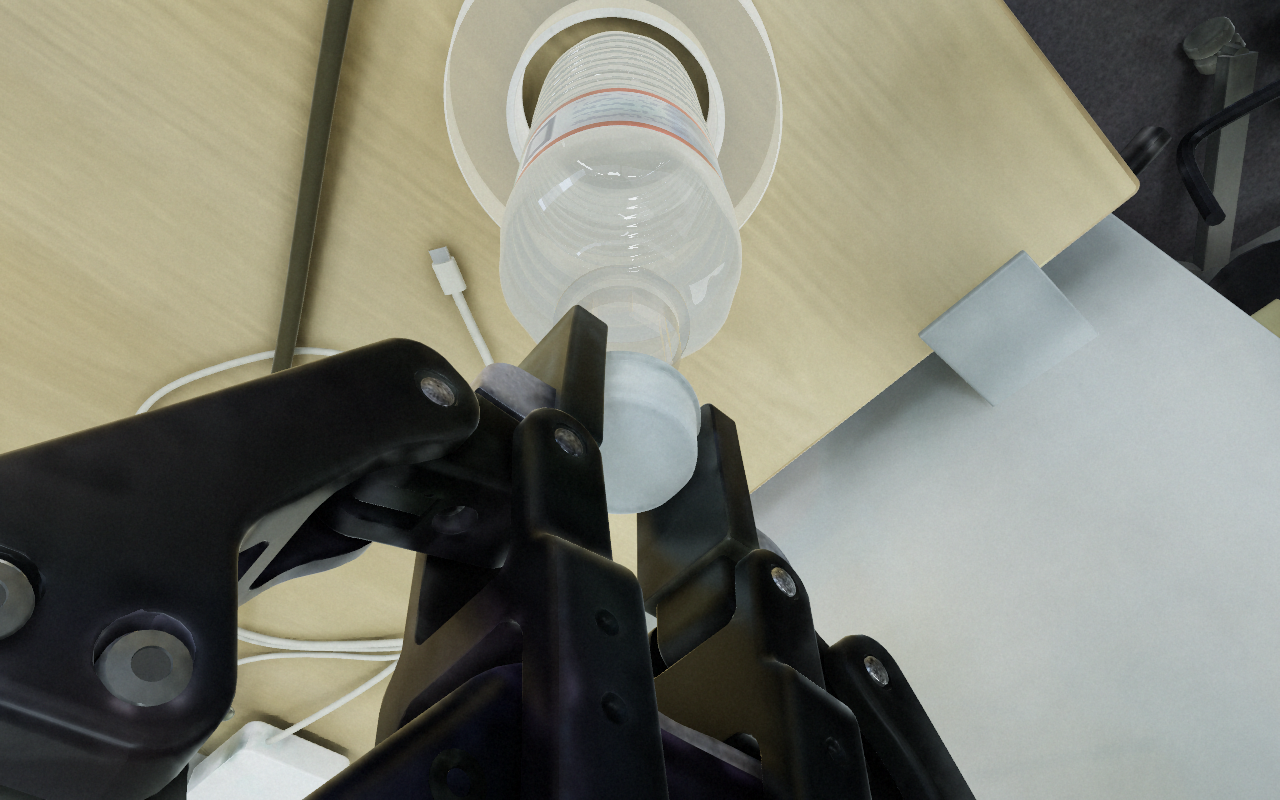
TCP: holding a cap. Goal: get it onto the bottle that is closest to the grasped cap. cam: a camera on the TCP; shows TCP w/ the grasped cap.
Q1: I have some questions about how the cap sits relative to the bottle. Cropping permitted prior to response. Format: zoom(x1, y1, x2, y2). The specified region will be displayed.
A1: zoom(470, 230, 780, 540)
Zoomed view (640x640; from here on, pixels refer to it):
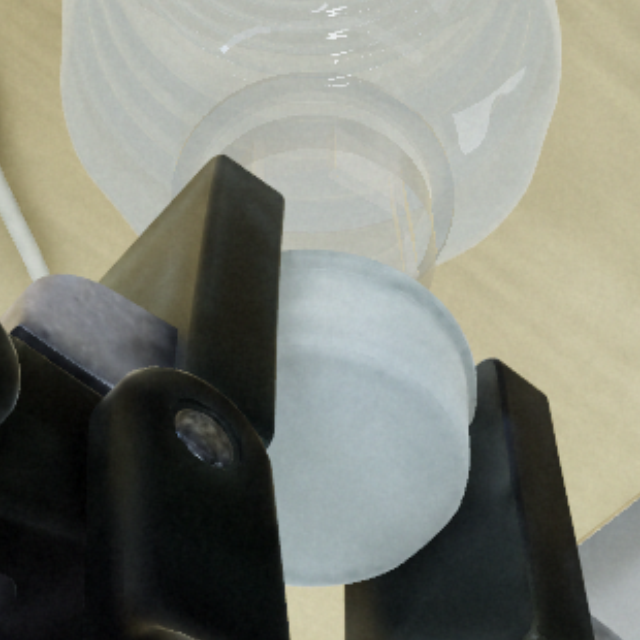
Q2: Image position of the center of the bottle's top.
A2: (313, 259)
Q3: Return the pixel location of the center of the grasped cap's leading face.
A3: (311, 387)
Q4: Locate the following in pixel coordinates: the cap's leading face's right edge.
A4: (476, 388)
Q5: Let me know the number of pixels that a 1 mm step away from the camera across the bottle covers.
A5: 8.3
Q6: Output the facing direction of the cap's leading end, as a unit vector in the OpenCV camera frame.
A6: [0.01, -0.58, 0.82]
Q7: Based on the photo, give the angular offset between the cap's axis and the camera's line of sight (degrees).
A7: 37°
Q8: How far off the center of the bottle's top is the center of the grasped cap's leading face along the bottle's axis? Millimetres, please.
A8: 26.4 mm
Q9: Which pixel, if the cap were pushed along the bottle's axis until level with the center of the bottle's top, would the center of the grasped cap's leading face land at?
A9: (310, 233)
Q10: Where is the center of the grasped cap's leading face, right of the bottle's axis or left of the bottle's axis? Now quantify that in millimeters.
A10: Left, 0.3 mm
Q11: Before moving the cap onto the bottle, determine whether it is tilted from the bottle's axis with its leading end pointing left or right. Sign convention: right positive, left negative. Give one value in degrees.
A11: 2
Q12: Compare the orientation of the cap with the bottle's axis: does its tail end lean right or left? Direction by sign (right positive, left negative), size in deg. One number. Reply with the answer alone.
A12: -2
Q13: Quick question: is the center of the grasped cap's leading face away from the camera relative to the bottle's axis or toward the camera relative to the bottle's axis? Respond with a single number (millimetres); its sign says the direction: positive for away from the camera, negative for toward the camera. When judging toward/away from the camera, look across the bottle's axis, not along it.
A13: -3.1
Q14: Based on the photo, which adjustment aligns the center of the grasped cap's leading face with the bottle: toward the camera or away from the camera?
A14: Away
